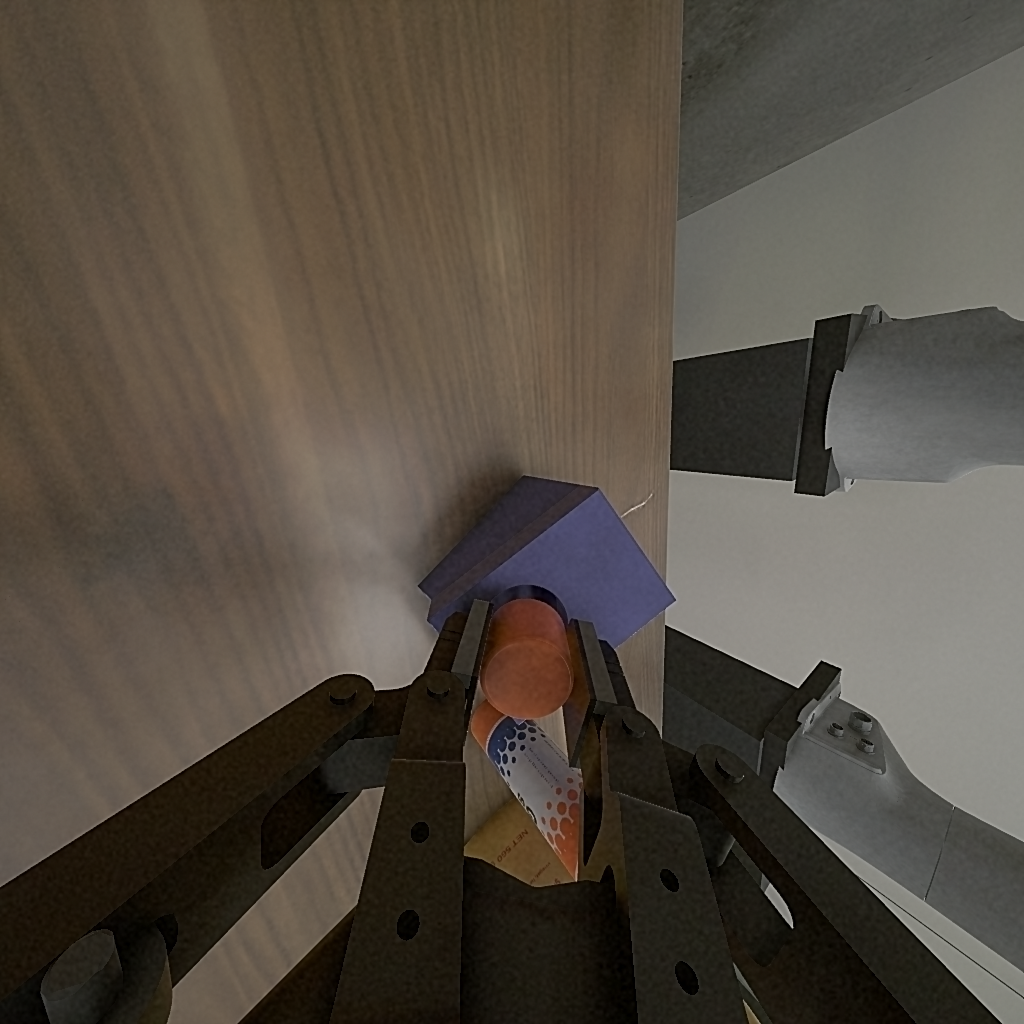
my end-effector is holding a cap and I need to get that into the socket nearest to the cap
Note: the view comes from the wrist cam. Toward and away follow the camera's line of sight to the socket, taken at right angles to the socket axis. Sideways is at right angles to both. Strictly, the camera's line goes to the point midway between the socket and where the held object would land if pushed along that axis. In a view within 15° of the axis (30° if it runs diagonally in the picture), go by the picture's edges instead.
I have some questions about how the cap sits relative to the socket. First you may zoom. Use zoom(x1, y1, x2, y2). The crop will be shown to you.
zoom(460, 530, 630, 700)
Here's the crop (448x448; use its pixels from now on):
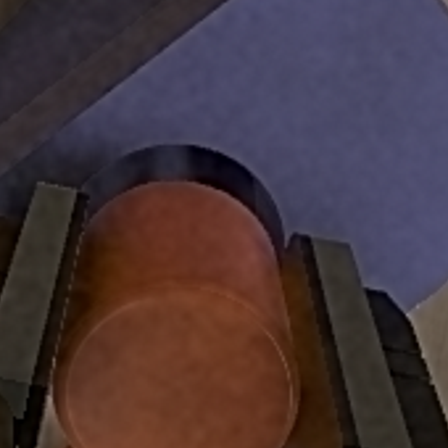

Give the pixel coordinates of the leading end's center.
(174, 275)

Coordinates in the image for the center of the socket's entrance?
(170, 258)

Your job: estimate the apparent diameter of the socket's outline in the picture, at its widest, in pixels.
239 px

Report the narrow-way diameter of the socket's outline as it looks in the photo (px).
220 px

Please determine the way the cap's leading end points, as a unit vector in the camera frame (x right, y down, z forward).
[0.04, -0.20, 0.98]

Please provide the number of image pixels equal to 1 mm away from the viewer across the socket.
6.8

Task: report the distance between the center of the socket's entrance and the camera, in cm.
13.7 cm

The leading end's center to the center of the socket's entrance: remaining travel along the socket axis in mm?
4 mm

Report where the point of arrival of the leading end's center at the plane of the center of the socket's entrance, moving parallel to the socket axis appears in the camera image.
(169, 261)

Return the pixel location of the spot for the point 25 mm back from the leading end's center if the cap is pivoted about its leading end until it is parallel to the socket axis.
(215, 382)

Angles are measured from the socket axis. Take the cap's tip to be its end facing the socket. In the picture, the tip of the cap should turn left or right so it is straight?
left

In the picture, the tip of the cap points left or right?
right
